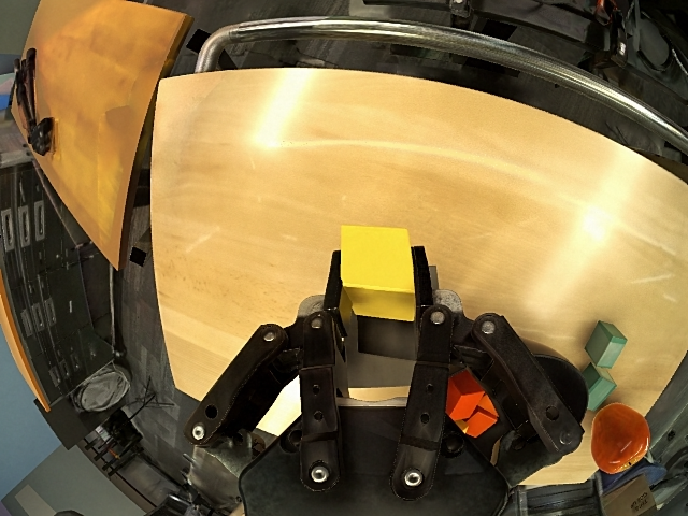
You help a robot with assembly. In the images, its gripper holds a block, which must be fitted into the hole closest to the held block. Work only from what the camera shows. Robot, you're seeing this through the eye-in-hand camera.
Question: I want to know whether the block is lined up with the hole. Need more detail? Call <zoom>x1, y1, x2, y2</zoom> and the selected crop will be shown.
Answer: <zoom>270, 160, 490, 380</zoom>
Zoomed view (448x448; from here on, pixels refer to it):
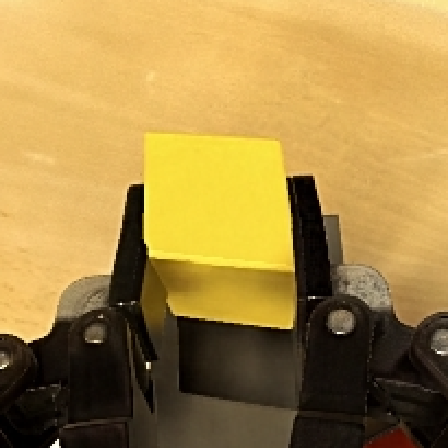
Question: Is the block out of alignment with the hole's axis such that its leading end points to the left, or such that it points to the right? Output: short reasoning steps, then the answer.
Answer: Leading end at (229,266)
30 mm back along its center line: (219,215)
If it were straight, that would be at (235,226)
The difference has a component of 15.9 px to the left
At about 4.31 px/mm, that's 15.9 / 4.31 = 3.7 mm
Its tail end leans asin(3.7 / 30) = 7° that way, so its leading end points to the right
Final answer: right
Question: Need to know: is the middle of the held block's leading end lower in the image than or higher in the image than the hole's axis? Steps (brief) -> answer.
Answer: Leading end at (229,266), hole at (239,339)
Gap along the axis ≈ 5.7 mm
Pushed straight in, it lands at (228,273)
Its miss has a component of 66.7 px toward the top of the picture
Scale that way ≈ 3.46 px/mm
Offset = 66.7 / 3.46 = 19.3 mm
Final answer: higher
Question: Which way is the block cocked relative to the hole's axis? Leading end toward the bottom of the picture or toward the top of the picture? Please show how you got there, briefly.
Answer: Leading end at (229,266)
30 mm back along its center line: (219,215)
If it were straight, that would be at (235,226)
The difference has a component of 11.7 px toward the top of the picture
At about 4.02 px/mm, that's 11.7 / 4.02 = 2.9 mm
Its tail end leans asin(2.9 / 30) = 6° that way, so its leading end points toward the bottom of the picture
Final answer: down
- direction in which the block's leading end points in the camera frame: [0.19, 0.49, 0.85]
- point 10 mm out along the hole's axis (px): (242,331)
